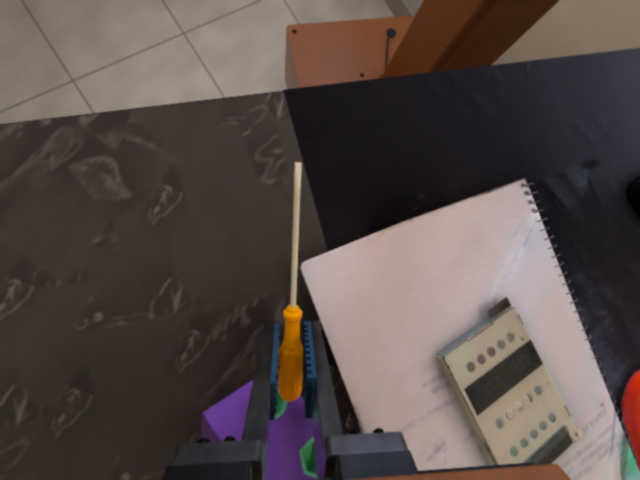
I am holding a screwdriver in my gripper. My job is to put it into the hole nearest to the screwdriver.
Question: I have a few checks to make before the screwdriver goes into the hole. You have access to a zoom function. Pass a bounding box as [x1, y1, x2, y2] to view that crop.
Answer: [230, 300, 380, 450]
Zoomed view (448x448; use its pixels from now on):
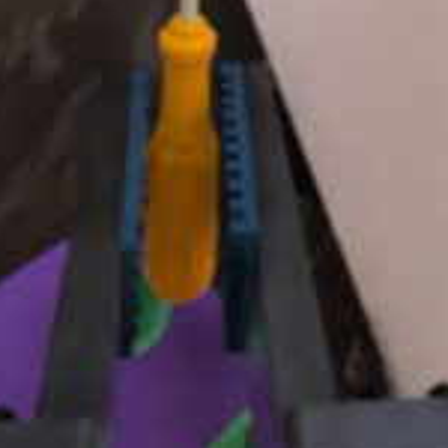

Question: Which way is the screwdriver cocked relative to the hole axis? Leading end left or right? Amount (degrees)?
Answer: 5° right

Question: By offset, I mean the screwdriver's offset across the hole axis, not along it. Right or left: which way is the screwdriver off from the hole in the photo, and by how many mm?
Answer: Right, 12 mm

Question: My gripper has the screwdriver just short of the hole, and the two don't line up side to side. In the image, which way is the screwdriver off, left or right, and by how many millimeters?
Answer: Right, 12 mm

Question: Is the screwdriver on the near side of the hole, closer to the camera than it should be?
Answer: Yes

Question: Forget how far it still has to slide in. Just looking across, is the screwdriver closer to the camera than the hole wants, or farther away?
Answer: closer

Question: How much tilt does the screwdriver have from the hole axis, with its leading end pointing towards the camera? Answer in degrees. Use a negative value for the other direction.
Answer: 6

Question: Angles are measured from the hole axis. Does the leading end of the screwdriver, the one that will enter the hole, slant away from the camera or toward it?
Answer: toward
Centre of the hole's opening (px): (118, 307)
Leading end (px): (179, 287)
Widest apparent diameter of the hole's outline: 87 px
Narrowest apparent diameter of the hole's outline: 78 px
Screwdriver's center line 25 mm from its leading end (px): (182, 180)
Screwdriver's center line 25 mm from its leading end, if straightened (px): (193, 191)
